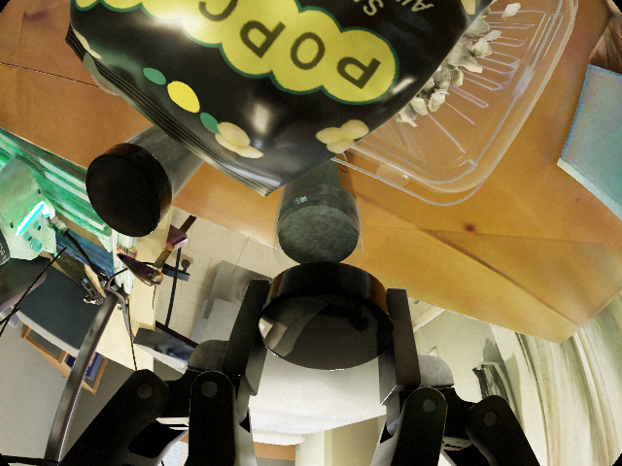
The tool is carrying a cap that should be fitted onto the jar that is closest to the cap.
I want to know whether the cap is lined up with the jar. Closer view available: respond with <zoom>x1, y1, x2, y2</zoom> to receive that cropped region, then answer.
<zoom>230, 170, 470, 410</zoom>
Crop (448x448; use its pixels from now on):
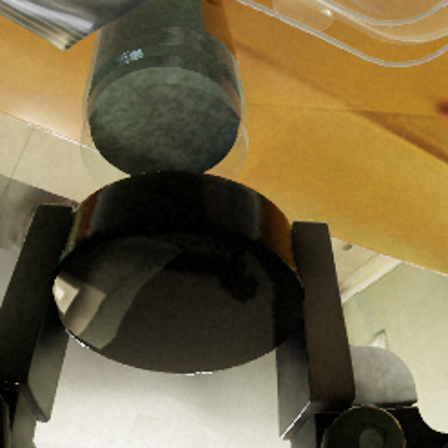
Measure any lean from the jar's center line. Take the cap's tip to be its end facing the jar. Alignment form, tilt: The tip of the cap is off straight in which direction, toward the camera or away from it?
The tip is off straight by 6° away from the camera.
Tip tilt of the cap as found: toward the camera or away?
As found, the tip is tilted 6° away from the camera.
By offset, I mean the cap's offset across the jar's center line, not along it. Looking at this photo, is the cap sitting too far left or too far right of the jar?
It's sitting too far right.
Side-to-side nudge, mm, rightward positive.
-3 mm
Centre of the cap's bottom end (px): (179,260)
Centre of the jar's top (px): (164,129)
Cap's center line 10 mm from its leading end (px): (176,303)
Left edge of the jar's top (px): (89,131)
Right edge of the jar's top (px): (239,128)
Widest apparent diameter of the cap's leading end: 235 px
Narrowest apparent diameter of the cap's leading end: 154 px
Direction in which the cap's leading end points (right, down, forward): [0.09, -0.54, 0.84]
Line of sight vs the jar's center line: 40°
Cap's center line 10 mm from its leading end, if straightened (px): (180,306)
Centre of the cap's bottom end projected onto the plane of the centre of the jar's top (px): (175,129)
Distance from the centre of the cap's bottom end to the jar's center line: 3 mm
